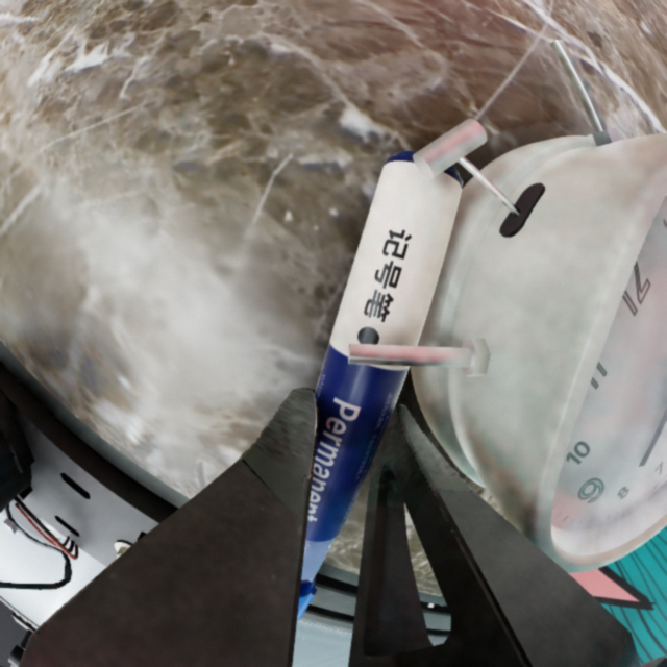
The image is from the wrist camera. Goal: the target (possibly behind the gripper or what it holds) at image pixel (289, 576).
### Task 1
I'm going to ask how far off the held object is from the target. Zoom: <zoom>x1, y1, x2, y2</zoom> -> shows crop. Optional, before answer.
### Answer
<zoom>120, 447, 340, 667</zoom>
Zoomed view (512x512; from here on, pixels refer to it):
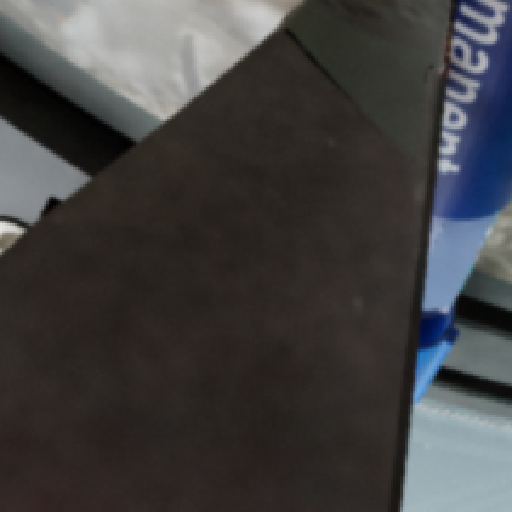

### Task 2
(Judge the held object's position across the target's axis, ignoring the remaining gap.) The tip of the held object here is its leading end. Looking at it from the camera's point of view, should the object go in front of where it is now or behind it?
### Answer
behind

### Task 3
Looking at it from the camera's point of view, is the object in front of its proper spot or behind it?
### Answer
front

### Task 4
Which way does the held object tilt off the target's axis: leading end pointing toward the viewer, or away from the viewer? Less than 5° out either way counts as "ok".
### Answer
ok

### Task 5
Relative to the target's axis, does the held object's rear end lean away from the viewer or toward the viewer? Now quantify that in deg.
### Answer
1° toward

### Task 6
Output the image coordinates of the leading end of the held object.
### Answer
[405, 273]

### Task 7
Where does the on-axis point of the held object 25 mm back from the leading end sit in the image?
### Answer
[443, 176]

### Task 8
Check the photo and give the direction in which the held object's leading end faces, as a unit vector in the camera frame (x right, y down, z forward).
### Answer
[-0.27, 0.93, 0.24]

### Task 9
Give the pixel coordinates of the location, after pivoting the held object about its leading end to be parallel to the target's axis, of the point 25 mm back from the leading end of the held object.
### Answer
[447, 175]

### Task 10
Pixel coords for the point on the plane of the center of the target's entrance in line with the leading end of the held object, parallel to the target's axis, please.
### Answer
[389, 311]

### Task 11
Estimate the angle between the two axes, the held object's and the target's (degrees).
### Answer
2
